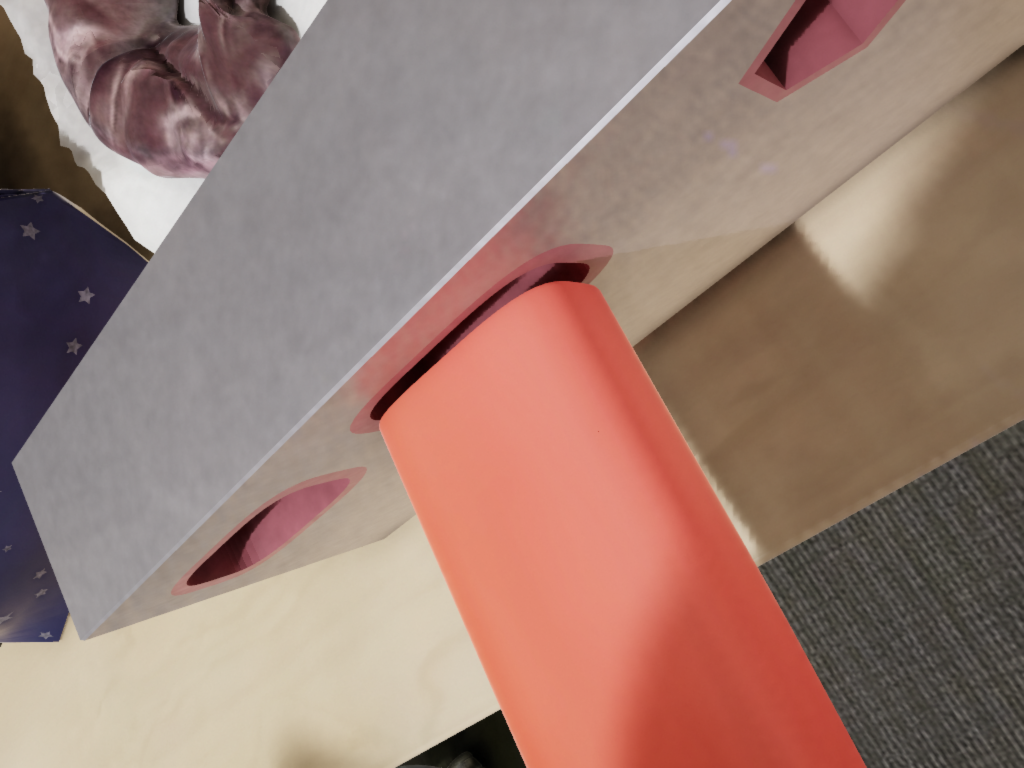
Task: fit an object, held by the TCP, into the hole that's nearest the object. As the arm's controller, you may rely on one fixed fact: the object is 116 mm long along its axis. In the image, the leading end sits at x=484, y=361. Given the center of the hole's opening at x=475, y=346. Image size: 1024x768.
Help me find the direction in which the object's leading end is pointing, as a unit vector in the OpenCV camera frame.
[-0.42, -0.84, 0.33]

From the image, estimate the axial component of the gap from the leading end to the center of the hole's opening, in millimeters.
2.6

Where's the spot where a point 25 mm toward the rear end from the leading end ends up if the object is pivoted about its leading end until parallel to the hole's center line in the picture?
x=568, y=509

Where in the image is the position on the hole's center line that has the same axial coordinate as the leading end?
x=484, y=361

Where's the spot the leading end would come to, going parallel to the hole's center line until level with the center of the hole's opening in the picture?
x=475, y=347

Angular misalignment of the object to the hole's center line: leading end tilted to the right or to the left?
right

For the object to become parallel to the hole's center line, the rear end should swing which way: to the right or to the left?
right

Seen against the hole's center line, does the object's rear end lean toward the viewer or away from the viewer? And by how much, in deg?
5° toward

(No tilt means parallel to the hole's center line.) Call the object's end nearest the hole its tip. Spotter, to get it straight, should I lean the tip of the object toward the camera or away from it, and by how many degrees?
Toward the camera, 5°

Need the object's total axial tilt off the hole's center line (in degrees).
6
